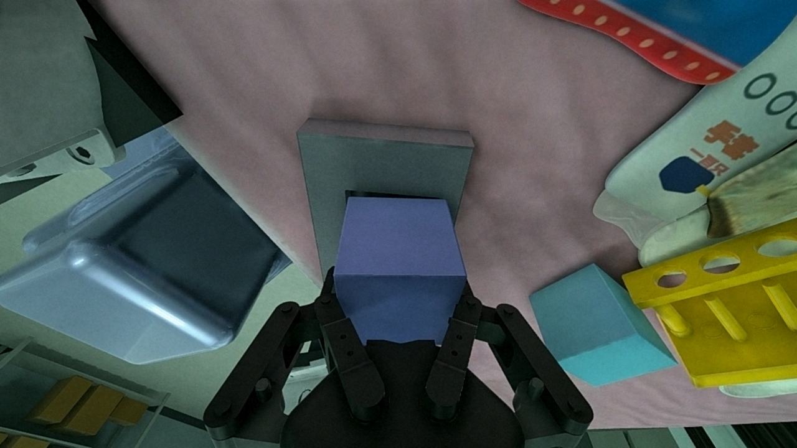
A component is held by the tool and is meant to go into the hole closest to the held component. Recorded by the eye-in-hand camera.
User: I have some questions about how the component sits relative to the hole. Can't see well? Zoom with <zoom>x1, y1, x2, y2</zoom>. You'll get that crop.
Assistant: <zoom>270, 140, 490, 360</zoom>
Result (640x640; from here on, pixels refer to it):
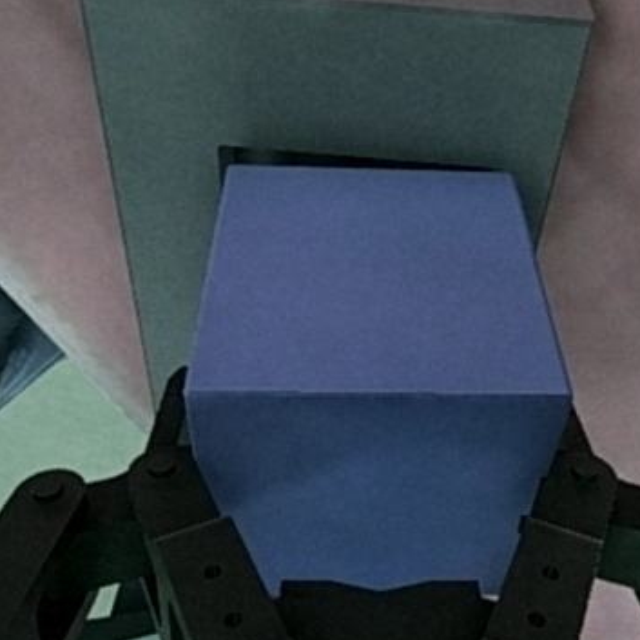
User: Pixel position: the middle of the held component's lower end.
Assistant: (365, 279)
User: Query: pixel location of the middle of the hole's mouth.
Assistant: (353, 270)
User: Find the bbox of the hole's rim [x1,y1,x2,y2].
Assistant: [217, 144, 504, 371]
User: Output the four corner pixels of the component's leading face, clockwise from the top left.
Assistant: (227, 162), (514, 170), (474, 371), (243, 368)
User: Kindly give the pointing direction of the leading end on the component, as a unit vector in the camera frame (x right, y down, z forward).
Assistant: [-0.03, -0.64, 0.76]
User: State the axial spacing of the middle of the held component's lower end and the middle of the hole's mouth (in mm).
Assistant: 3.5 mm
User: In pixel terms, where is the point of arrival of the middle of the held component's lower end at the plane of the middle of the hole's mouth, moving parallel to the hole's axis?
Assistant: (366, 270)
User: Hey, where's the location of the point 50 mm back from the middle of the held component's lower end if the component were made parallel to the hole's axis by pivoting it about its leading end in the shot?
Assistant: (349, 437)
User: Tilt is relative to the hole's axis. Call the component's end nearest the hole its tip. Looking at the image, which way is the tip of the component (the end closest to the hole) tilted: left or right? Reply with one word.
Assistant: left
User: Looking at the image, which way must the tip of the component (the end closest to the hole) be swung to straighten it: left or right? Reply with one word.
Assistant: right
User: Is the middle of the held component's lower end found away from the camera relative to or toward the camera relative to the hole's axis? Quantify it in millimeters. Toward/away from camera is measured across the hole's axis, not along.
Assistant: Toward, 0.4 mm
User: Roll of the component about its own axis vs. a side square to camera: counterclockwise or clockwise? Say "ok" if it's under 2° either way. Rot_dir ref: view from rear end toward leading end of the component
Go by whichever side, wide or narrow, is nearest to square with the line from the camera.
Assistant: Clockwise
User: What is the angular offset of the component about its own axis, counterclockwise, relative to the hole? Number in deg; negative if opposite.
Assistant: 0.5
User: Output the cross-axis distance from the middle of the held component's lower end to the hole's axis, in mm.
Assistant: 3.3 mm
